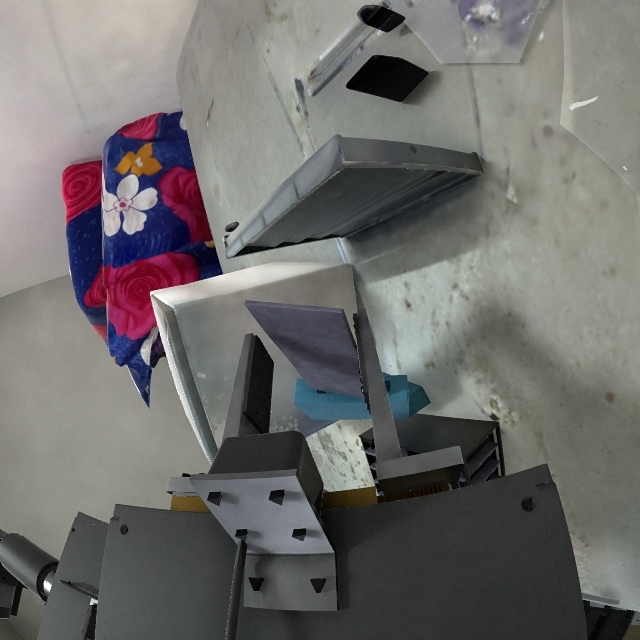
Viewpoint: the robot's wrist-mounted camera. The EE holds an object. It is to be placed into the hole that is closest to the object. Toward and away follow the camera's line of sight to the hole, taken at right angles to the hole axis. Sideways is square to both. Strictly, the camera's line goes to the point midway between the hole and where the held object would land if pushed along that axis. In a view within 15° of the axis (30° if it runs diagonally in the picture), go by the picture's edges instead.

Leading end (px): x=342, y=392
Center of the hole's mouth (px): x=352, y=387
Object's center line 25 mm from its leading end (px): x=334, y=379
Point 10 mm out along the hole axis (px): x=350, y=382
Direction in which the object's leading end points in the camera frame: [0.26, 0.52, 0.81]
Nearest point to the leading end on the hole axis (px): x=352, y=386
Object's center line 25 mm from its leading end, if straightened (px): x=334, y=380
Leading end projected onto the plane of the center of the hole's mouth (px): x=342, y=393
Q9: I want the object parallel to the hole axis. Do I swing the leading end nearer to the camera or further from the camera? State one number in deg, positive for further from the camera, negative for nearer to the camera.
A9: 0.9
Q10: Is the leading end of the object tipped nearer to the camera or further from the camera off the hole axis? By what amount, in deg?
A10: 0.9 degrees nearer
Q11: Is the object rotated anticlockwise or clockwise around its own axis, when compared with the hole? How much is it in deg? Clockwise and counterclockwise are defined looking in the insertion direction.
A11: 11.5 degrees clockwise
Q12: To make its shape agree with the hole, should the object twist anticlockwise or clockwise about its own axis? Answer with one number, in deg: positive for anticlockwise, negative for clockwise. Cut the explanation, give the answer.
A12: 11.5
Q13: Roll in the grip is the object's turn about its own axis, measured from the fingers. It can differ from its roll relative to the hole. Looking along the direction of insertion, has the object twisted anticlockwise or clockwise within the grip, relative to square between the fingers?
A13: clockwise
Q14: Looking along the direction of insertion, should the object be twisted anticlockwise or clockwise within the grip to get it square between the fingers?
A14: anticlockwise
